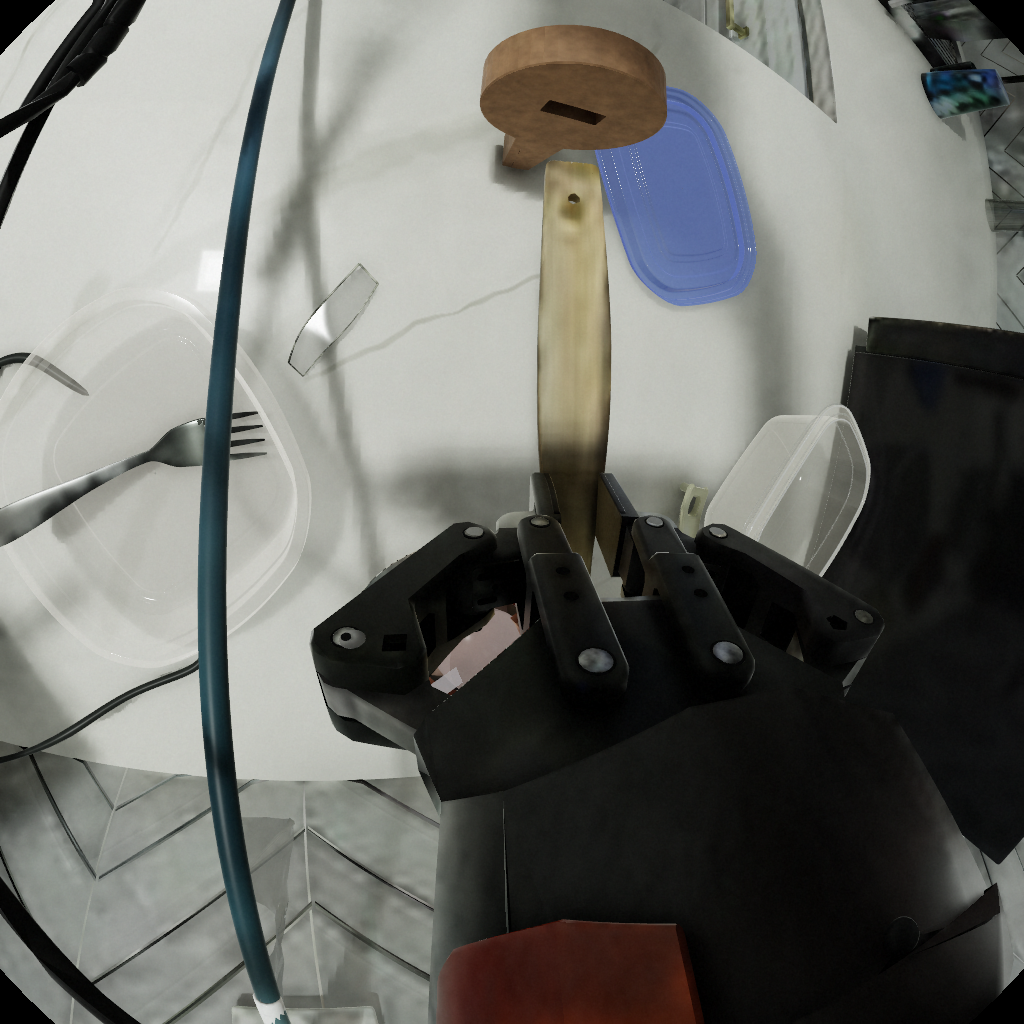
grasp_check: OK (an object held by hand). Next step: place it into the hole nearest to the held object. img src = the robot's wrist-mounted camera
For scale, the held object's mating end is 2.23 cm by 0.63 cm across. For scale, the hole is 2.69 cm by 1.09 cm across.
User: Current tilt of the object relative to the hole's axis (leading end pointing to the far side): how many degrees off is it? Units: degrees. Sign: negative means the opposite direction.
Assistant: 11
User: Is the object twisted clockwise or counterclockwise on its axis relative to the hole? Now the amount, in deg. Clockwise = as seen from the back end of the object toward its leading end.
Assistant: 17° counterclockwise
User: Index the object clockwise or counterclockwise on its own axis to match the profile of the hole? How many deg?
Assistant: 17° clockwise
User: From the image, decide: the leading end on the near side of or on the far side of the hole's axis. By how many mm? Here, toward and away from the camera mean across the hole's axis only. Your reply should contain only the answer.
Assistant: 5 mm to the near side
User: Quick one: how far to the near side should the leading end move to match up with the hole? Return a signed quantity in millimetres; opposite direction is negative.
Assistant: -5
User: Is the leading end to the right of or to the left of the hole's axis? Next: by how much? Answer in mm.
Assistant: 0 mm
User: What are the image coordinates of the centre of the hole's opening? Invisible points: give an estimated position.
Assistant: [573, 112]
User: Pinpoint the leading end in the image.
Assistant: [572, 165]
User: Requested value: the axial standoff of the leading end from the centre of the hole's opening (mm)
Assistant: 30
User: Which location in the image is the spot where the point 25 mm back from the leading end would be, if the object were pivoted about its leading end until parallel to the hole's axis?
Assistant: [569, 218]
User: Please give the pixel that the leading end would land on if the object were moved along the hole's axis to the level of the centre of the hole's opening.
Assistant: [574, 107]
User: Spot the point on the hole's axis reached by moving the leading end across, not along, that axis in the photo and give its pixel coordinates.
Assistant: [570, 169]
